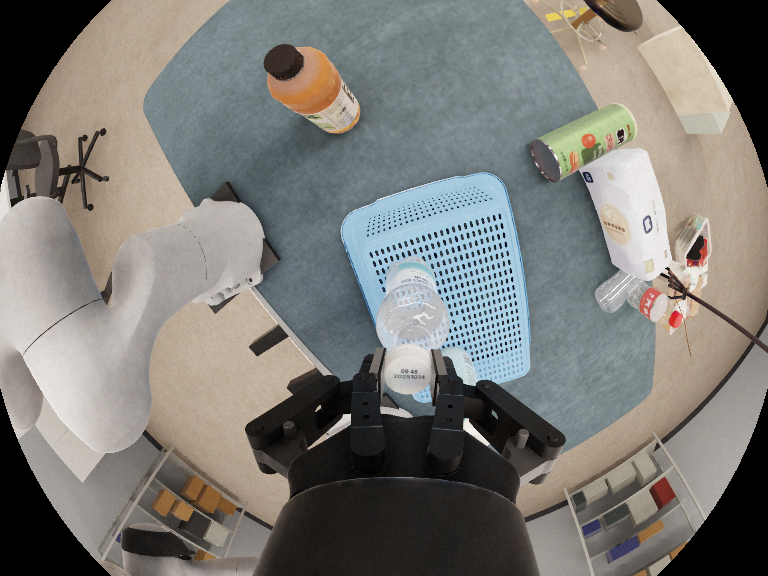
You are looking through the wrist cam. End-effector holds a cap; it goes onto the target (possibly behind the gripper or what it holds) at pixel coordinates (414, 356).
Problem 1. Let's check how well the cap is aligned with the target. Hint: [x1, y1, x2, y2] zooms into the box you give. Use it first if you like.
[370, 310, 470, 410]
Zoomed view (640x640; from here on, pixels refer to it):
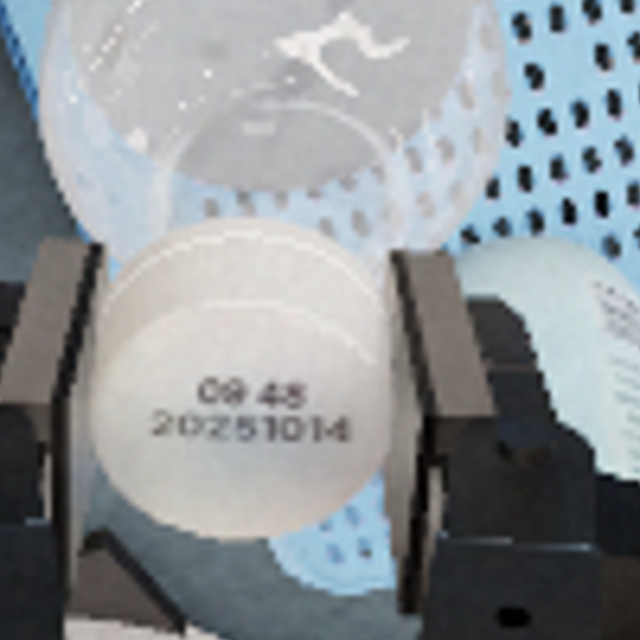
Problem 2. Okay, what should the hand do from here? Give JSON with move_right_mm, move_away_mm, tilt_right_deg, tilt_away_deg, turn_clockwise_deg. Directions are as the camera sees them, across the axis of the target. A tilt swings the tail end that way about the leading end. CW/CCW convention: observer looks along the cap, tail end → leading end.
{"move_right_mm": 4.2, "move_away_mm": 0.4, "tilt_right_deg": 0, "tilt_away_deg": 3, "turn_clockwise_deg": 0}
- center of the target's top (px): [282, 296]
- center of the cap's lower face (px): [242, 343]
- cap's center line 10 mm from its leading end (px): [241, 401]
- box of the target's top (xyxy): [164, 198, 399, 387]
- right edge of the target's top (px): [400, 292]
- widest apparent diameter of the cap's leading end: 299 px
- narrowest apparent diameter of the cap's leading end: 243 px
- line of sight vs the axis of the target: 36°
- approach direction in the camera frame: [0.07, -0.36, 0.93]
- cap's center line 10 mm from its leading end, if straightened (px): [242, 405]
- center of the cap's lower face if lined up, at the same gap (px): [284, 345]
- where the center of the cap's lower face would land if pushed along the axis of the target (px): [242, 294]
